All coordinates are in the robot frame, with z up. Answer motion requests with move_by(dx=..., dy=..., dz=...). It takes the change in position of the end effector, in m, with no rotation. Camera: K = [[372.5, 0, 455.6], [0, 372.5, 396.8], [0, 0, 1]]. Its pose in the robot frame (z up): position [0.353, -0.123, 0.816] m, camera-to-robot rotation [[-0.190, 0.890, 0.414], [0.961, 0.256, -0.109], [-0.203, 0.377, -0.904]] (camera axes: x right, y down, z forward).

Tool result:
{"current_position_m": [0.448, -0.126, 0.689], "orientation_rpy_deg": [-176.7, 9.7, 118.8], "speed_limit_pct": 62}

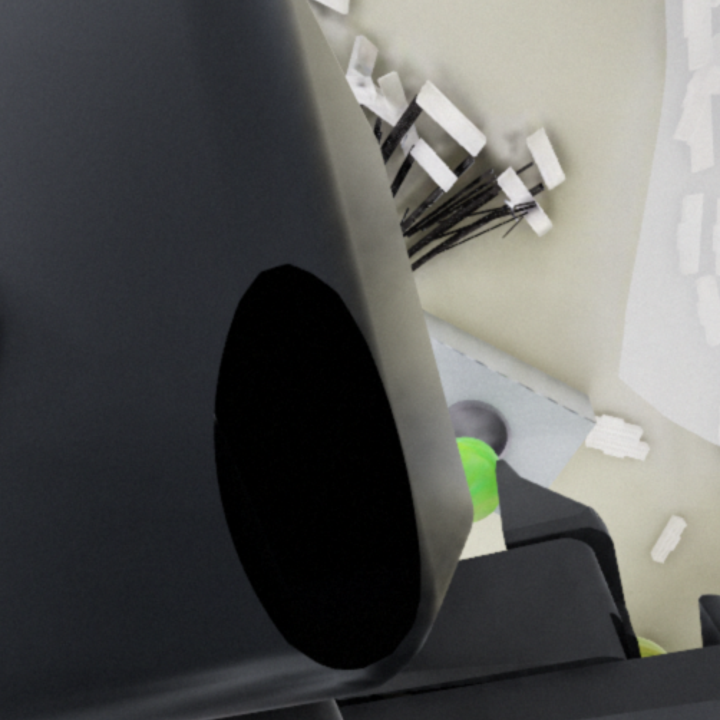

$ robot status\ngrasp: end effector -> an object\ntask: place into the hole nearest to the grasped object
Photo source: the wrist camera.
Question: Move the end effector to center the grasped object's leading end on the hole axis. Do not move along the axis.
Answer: move_by(dx=-0.008, dy=-0.001, dz=0.000)

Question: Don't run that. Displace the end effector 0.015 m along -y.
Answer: move_by(dx=0.000, dy=-0.015, dz=0.000)
